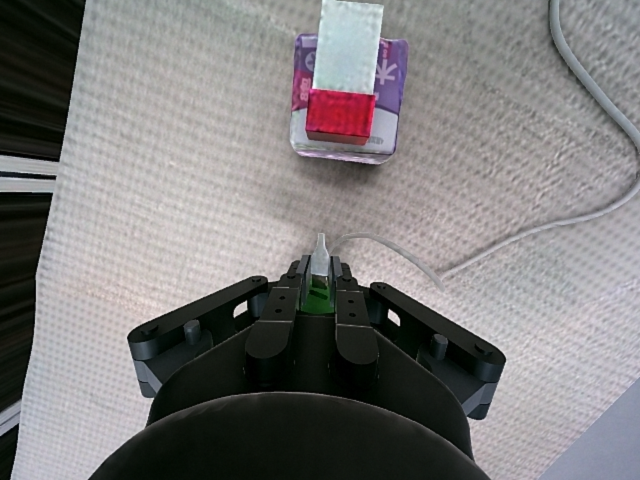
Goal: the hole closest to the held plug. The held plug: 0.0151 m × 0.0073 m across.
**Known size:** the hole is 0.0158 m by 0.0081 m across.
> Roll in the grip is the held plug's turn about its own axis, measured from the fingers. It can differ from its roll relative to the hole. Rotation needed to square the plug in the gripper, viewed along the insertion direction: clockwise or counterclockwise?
Counterclockwise
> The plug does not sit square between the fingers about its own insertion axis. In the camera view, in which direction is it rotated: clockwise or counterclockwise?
Clockwise
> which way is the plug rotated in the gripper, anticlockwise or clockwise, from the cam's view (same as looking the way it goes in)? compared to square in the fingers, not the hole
clockwise
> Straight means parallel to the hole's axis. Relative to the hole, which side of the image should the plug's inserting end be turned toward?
Left
